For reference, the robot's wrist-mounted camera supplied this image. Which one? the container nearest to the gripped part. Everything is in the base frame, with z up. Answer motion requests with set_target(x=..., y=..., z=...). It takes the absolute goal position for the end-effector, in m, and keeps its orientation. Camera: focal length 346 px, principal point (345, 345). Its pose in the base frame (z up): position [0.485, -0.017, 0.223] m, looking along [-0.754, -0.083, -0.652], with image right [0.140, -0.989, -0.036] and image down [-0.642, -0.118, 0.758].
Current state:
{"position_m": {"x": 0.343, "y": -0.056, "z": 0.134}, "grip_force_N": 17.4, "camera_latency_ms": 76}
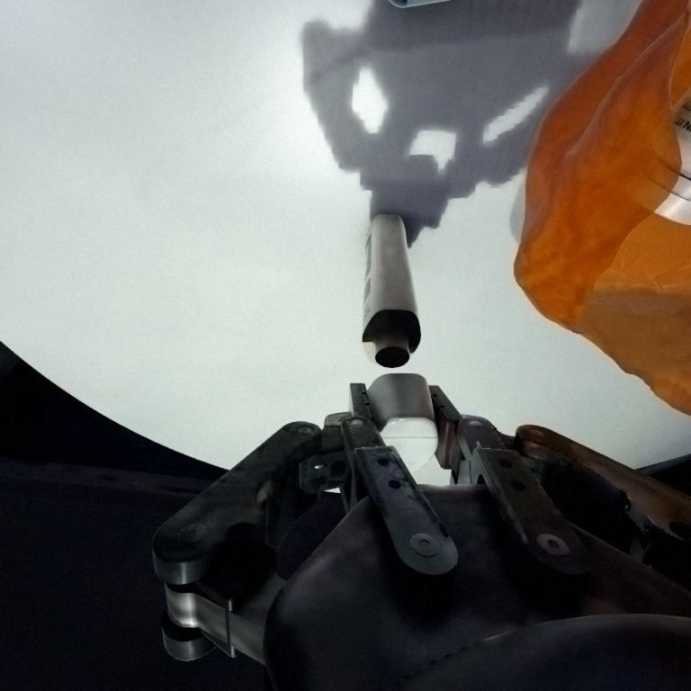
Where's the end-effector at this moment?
{"x": 0.343, "y": -0.056, "z": 0.134}

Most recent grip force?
17.4 N
